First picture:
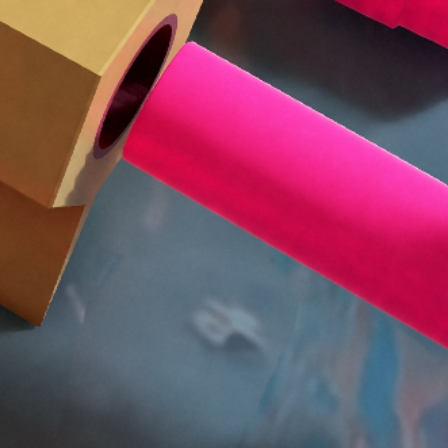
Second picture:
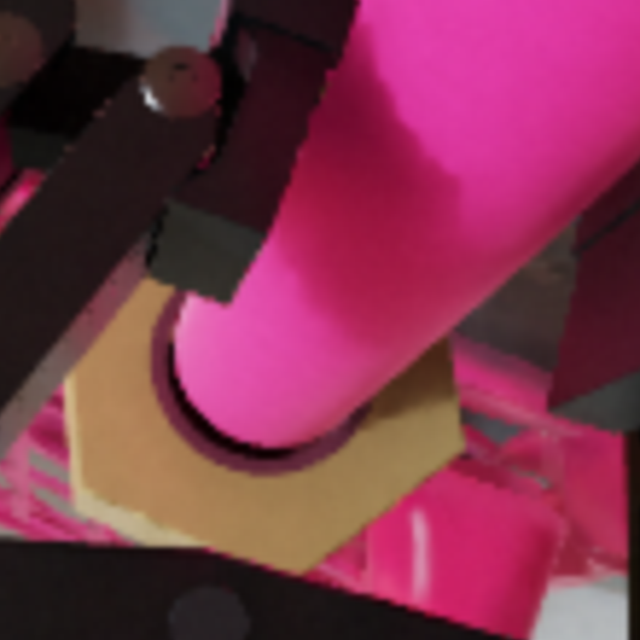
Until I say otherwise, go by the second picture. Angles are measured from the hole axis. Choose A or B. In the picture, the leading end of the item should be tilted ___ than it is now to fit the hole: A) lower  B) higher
B
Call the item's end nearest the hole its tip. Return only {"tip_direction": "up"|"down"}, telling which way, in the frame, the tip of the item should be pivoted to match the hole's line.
{"tip_direction": "up"}
